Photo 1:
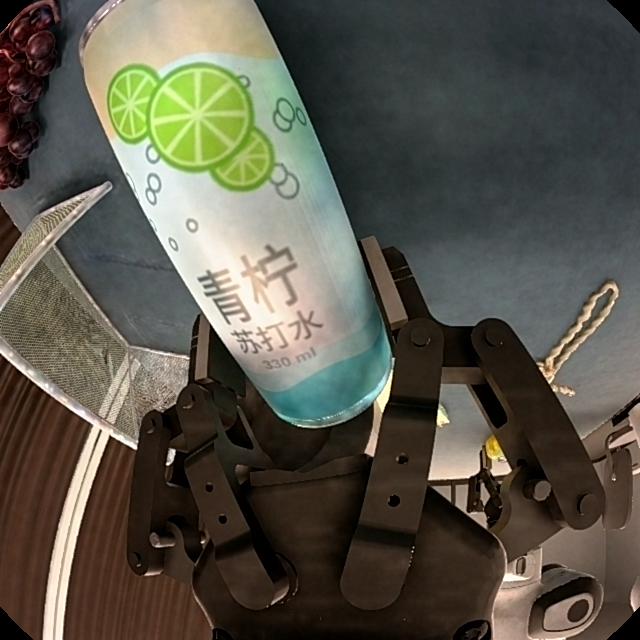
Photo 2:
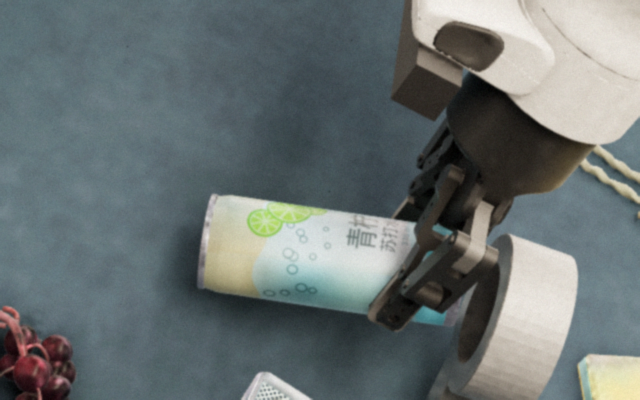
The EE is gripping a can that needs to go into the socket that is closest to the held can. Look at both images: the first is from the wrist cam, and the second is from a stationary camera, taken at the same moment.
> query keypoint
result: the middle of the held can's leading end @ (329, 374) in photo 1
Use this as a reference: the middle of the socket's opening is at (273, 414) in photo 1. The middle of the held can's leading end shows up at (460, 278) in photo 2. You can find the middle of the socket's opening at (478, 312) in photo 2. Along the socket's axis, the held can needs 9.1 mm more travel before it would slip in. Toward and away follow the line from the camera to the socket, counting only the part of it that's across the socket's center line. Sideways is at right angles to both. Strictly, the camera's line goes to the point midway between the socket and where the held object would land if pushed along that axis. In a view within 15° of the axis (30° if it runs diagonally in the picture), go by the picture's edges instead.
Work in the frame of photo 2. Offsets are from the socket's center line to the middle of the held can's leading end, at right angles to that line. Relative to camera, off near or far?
Far
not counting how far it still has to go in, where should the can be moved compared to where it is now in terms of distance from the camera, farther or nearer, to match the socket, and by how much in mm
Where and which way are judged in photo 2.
nearer, 28.3 mm
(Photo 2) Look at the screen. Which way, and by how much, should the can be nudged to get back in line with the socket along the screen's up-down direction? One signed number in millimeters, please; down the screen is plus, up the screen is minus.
+14.4 mm
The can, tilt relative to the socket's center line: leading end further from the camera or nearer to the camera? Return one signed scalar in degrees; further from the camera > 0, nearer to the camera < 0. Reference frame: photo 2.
-8
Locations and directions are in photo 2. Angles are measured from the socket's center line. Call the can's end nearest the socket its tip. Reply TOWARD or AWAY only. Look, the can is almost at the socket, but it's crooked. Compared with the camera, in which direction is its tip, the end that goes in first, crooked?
TOWARD
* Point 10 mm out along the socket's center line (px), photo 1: (263, 405)
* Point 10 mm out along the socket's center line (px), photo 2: (461, 306)
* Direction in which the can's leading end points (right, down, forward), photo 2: [0.99, 0.15, -0.02]
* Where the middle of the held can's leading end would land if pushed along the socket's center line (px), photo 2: (475, 284)
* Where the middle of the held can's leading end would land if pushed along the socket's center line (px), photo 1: (335, 384)
